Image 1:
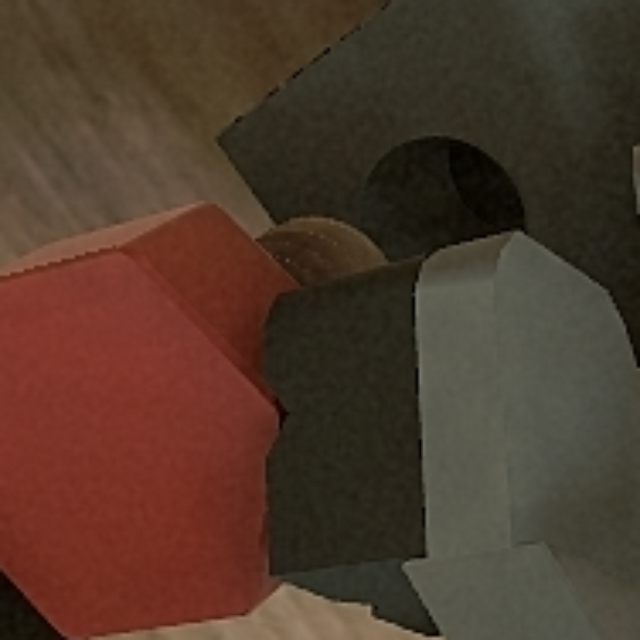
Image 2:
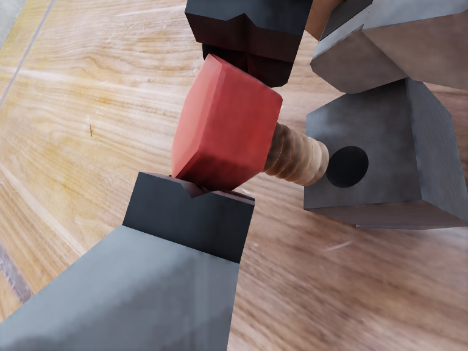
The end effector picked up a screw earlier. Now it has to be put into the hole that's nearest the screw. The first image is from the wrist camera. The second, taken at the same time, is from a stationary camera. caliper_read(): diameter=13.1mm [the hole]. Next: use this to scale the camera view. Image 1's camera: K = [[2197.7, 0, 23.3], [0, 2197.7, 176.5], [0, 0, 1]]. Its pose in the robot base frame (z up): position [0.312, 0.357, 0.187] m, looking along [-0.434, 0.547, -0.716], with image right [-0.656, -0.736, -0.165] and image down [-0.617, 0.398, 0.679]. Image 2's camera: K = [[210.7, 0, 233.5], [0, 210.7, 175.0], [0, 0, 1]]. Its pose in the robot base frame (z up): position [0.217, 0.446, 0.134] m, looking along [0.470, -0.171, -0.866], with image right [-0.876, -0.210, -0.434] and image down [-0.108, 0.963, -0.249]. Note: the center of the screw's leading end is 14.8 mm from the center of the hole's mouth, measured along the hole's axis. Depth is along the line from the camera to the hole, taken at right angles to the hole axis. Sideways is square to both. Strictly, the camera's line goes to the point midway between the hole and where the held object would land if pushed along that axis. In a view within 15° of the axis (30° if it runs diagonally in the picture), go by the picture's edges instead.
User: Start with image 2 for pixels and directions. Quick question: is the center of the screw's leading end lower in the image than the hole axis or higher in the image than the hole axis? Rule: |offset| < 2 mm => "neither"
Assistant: Lower
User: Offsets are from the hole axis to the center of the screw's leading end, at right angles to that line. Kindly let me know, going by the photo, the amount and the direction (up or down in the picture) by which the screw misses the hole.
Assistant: Down, 3.4 mm
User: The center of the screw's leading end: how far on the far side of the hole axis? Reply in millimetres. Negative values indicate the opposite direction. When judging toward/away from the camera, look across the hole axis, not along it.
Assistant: -1.9
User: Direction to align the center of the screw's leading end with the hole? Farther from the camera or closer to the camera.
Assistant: Farther
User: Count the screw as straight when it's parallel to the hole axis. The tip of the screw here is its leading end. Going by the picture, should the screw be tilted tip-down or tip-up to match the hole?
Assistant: tip-down
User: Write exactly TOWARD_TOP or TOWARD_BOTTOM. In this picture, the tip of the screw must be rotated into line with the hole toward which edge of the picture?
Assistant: TOWARD_BOTTOM
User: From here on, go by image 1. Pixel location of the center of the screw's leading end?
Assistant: [326, 296]
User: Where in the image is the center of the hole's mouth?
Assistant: [441, 220]
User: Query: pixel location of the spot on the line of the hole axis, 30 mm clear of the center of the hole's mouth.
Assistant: [283, 337]
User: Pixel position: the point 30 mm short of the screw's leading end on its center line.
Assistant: [122, 433]
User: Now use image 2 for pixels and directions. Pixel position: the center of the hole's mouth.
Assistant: [345, 166]
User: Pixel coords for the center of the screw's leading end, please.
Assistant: [311, 164]
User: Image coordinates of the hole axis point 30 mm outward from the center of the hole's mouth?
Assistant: [269, 129]
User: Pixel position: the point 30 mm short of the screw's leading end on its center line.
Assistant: [206, 123]
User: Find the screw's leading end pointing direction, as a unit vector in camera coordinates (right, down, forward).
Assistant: [0.85, 0.25, 0.46]
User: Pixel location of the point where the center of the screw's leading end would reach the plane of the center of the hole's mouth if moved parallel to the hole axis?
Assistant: [344, 179]
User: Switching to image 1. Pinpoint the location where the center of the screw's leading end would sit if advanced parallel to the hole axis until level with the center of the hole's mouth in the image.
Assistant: [400, 242]
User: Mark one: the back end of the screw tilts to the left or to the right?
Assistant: left
